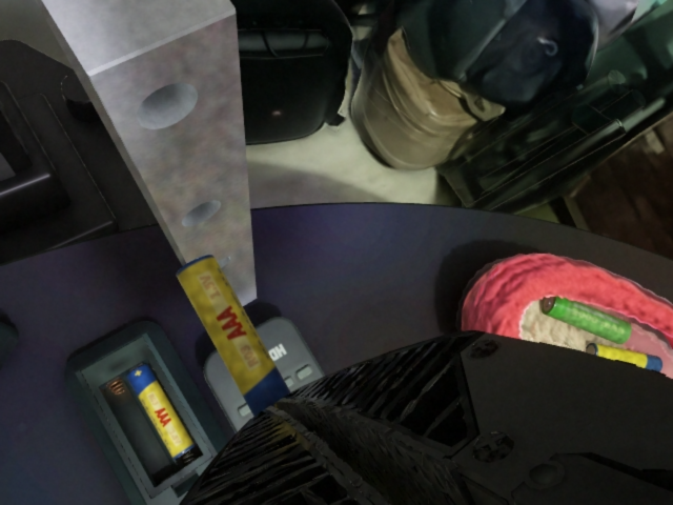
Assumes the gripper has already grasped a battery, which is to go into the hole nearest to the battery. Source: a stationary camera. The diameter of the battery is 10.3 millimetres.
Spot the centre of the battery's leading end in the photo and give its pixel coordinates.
(194, 263)
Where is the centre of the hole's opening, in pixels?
(201, 213)
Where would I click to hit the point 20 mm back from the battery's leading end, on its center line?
(232, 333)
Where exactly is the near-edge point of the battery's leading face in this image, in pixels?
(190, 260)
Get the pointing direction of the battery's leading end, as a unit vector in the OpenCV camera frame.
[-0.51, -0.85, 0.11]
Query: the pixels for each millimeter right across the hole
3.8
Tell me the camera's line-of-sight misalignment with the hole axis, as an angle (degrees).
69°
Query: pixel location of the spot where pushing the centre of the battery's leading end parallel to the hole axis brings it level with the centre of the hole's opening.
(169, 224)
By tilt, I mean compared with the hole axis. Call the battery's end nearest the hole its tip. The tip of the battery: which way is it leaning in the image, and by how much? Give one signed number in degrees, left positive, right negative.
-2°
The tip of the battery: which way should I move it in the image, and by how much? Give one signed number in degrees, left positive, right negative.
2°
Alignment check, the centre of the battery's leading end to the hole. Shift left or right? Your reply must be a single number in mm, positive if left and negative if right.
-8
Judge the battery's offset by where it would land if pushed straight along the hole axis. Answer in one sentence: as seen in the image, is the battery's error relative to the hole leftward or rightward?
Its error is leftward.
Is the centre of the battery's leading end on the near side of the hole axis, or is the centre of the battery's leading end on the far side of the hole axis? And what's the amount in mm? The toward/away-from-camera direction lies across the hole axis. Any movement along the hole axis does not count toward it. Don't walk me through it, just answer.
near side, 4 mm
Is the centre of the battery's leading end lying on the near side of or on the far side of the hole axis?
near side
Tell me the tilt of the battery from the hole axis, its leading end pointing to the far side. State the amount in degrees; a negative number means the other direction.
-4
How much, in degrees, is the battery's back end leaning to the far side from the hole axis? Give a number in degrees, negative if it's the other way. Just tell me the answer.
4
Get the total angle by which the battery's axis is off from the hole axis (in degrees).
5°
